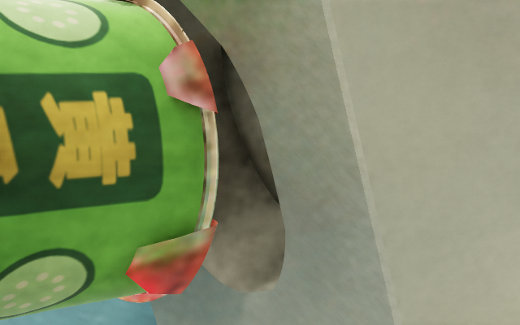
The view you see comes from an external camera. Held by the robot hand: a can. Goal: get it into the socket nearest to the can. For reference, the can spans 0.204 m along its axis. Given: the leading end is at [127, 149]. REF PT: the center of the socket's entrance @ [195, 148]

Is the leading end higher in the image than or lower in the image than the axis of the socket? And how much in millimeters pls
Higher, 5.0 mm

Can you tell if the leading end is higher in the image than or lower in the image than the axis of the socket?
Higher

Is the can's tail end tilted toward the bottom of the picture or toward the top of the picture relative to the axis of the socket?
Up

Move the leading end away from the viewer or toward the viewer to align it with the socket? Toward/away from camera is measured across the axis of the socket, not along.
Toward

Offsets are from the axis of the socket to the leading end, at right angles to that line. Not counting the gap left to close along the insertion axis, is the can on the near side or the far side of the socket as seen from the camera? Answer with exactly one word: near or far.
far

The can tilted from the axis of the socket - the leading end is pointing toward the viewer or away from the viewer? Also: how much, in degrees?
Away, 16.1°
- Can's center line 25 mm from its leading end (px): [23, 156]
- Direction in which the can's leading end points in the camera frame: [0.75, -0.07, 0.66]
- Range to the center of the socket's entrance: 20.8 cm
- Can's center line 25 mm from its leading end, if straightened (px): [19, 187]
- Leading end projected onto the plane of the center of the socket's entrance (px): [178, 130]
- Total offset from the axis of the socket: 7.6 mm
